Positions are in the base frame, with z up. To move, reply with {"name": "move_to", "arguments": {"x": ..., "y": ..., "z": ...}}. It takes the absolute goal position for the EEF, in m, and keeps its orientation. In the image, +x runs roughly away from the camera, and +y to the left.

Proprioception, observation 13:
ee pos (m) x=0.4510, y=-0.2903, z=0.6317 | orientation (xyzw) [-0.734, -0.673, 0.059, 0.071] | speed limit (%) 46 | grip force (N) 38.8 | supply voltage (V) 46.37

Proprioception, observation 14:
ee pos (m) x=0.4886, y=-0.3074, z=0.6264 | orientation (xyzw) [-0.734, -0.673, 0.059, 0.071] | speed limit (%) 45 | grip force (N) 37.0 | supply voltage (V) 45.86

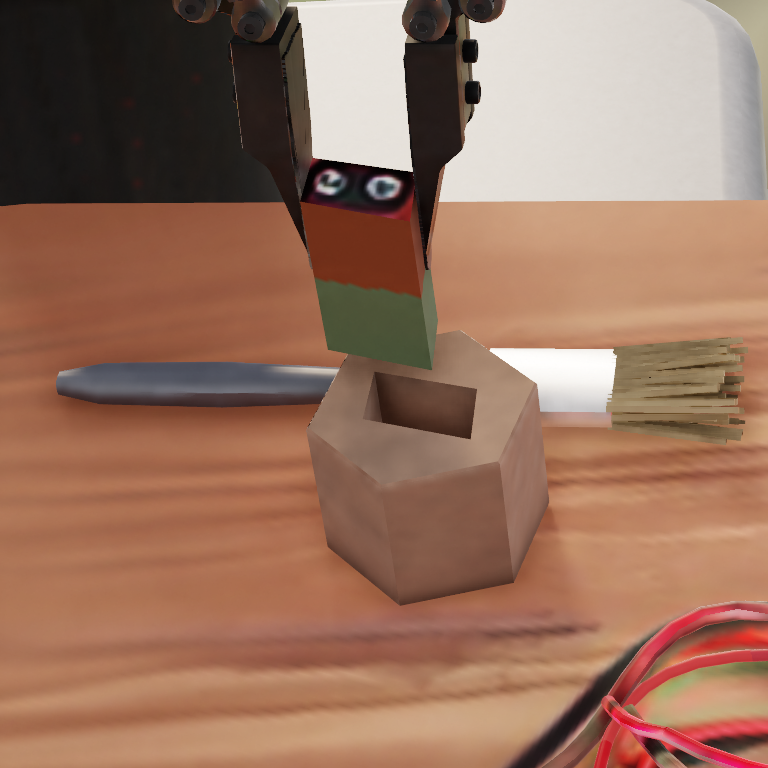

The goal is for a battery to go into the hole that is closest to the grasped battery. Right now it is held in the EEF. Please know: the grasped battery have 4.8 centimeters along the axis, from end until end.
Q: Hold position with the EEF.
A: {"name": "move_to", "arguments": {"x": 0.4886, "y": -0.3074, "z": 0.6264}}
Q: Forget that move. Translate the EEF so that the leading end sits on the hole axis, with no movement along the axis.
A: {"name": "move_to", "arguments": {"x": 0.4748, "y": -0.3160, "z": 0.6264}}
